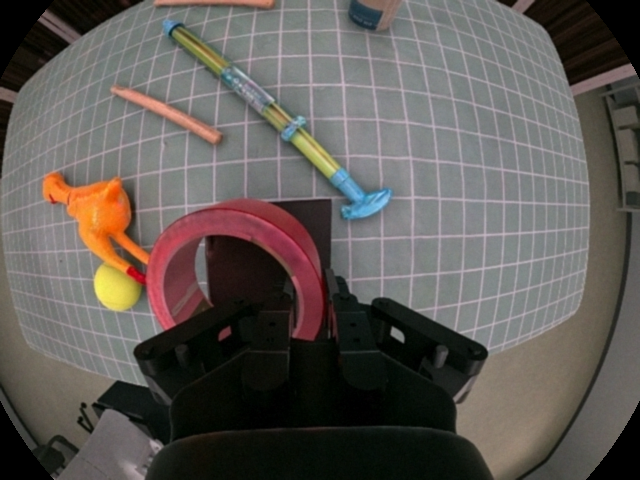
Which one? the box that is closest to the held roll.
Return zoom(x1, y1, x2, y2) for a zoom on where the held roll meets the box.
zoom(90, 90, 370, 370)
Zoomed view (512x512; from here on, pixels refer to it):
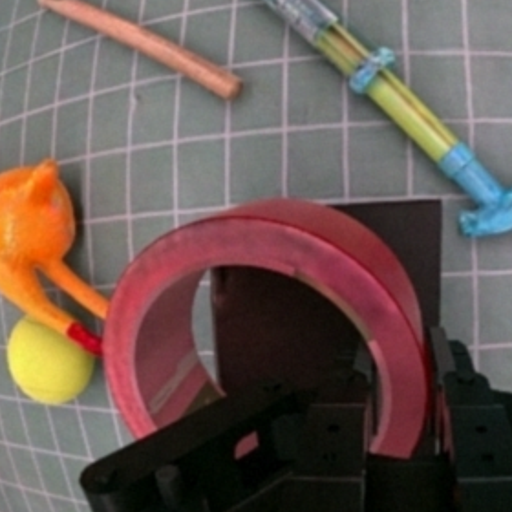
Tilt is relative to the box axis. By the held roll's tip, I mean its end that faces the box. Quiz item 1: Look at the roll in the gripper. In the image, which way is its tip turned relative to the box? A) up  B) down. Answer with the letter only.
A
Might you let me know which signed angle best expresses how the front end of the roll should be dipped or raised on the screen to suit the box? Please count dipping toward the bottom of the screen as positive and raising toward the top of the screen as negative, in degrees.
+10°
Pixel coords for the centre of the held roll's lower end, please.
[285, 336]
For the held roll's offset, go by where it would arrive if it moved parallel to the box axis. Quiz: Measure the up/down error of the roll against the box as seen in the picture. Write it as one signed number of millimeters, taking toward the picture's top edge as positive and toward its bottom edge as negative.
+6 mm
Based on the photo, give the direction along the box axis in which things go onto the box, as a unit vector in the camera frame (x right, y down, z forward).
[-0.05, -0.11, 0.99]
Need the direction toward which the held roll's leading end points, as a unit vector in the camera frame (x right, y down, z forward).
[-0.06, -0.28, 0.96]
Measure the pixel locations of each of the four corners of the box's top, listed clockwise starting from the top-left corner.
[206, 204], [443, 203], [436, 466], [225, 457]
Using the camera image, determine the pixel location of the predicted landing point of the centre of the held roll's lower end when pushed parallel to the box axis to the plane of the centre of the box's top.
[292, 328]
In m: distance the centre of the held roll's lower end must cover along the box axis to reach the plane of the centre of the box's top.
Can't tell exactly from this far: about 0.001 to 0.021 m. A closer look would settle it.
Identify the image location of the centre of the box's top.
[320, 343]
